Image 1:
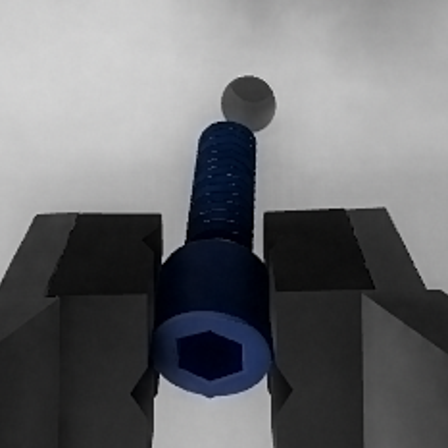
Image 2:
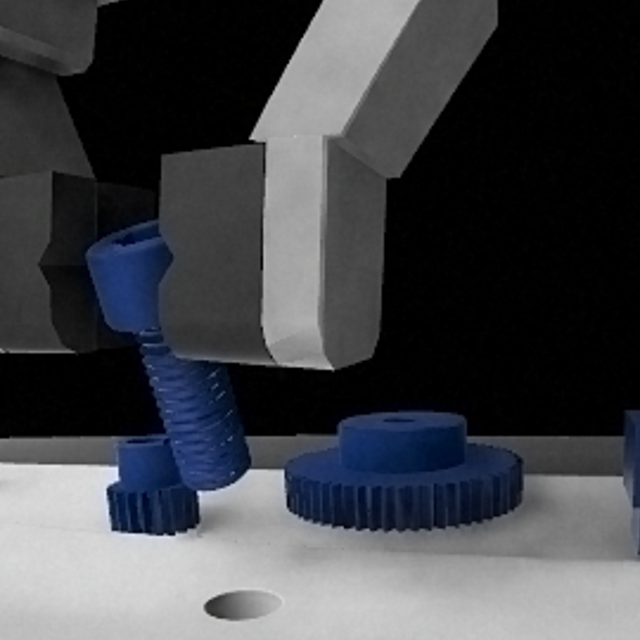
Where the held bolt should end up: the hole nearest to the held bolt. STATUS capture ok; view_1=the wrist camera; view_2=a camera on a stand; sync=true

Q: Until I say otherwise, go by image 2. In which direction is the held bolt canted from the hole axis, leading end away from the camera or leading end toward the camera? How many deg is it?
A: Away, 20.8°
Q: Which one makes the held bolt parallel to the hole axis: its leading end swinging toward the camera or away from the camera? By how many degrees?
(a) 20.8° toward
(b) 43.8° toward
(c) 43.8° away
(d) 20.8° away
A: a
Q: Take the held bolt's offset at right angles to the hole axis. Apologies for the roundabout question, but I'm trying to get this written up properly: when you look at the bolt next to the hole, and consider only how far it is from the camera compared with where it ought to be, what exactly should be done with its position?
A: Move it closer to the camera
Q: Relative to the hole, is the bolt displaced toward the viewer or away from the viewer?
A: Away from the viewer
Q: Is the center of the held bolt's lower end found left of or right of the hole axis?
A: Left
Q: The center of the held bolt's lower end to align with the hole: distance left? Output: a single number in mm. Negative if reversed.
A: -1.7
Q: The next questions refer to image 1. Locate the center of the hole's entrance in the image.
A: (248, 104)
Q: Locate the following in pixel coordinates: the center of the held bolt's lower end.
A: (227, 140)
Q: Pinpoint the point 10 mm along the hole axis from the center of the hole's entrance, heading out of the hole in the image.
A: (244, 127)
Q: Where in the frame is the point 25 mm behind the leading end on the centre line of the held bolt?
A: (212, 326)
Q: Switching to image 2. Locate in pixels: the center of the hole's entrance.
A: (243, 603)
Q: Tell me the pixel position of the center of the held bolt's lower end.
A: (216, 469)
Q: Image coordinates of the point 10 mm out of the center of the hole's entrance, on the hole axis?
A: (235, 522)
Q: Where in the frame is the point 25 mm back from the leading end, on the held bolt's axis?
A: (155, 260)
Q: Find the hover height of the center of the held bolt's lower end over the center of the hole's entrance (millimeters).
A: 16.0 mm
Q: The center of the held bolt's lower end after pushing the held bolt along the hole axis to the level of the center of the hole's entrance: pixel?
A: (228, 600)
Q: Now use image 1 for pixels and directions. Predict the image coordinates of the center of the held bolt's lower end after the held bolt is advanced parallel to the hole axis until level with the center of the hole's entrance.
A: (236, 101)
